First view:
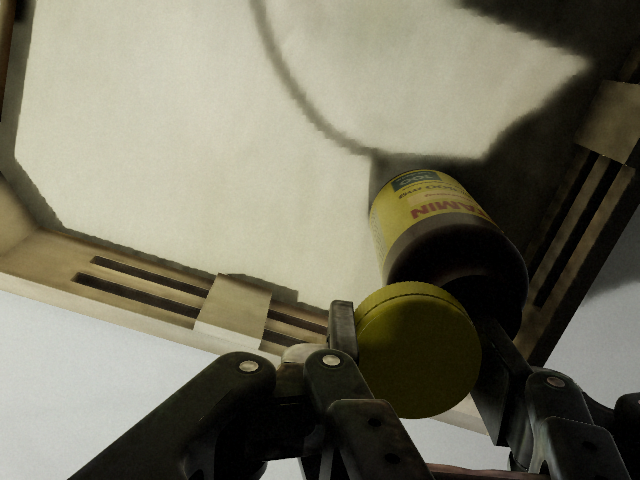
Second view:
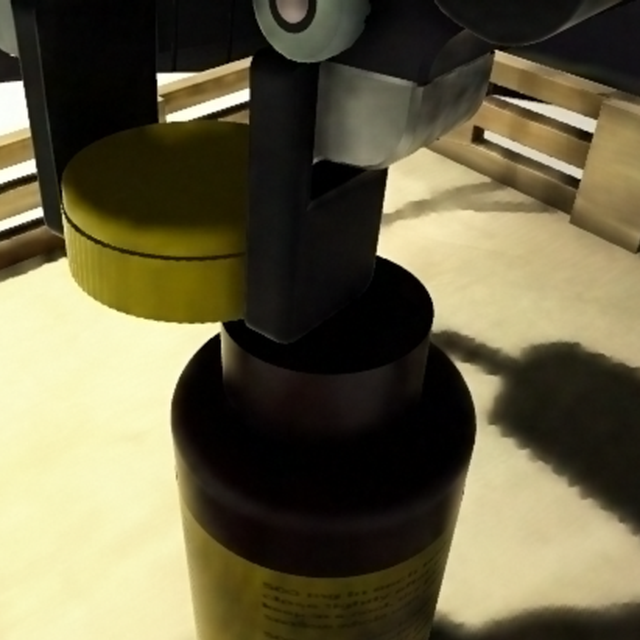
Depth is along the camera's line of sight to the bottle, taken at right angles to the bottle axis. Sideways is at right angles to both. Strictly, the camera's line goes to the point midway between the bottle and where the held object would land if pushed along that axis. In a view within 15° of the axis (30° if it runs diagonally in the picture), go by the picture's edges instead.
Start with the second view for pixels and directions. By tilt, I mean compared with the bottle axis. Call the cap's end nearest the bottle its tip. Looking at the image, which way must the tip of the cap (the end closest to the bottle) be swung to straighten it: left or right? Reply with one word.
right
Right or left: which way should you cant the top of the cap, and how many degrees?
Left, 2 degrees
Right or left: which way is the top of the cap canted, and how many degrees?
Right, 2 degrees
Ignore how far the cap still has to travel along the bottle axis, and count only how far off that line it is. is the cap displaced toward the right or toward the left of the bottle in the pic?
toward the left
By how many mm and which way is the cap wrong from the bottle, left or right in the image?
19.5 mm left
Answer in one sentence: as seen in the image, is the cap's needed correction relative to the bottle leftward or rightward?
Its needed correction is rightward.
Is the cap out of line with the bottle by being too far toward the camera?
No
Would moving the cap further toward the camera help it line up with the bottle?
Yes
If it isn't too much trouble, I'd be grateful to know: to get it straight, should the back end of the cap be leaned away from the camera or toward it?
Toward
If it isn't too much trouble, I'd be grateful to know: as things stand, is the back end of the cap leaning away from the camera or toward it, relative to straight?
Away
